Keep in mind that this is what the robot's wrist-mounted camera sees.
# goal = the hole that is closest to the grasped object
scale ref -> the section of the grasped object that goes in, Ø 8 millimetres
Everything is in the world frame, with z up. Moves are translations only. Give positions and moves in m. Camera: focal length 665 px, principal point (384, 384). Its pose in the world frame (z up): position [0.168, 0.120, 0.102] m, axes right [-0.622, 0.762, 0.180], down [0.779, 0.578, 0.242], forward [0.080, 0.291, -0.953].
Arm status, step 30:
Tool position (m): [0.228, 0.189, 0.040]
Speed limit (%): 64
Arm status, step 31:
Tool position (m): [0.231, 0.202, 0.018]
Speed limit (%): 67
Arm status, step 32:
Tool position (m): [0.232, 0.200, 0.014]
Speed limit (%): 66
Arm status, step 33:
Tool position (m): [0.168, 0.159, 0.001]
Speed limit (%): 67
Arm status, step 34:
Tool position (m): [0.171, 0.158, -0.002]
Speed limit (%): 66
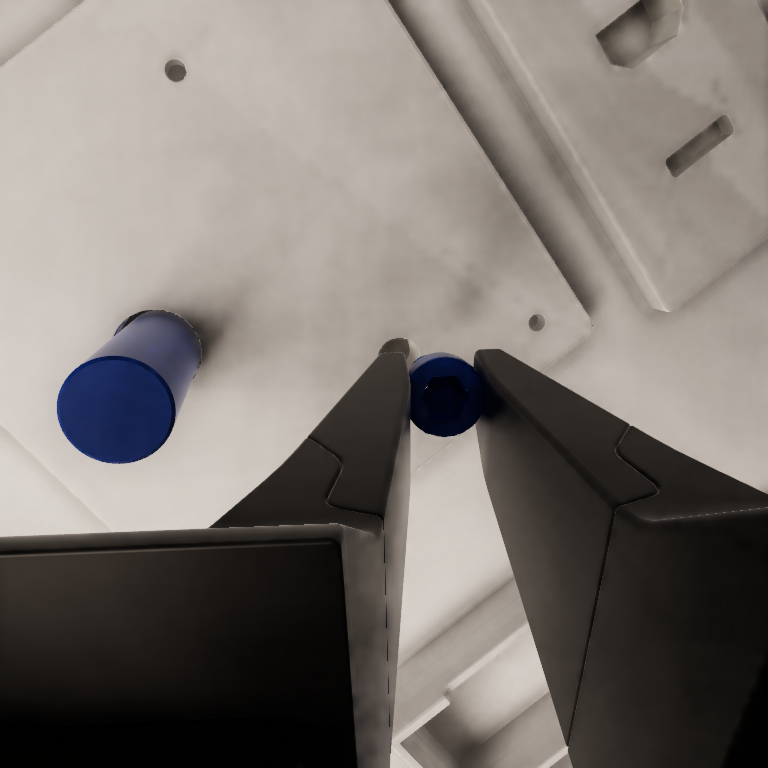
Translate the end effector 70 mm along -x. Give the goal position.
[0.101, 0.158, -0.002]
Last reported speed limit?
66%
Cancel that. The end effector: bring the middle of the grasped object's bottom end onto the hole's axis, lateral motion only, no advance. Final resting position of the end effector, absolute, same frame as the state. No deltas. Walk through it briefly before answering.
Now at [0.171, 0.158, -0.002]
Move by [0.002, -0.003, 0.000]
x: 0.171 + 0.002 = 0.173
y: 0.158 - 0.003 = 0.155
z: -0.002 + 0.000 = -0.002
Answer: [0.173, 0.155, -0.002]
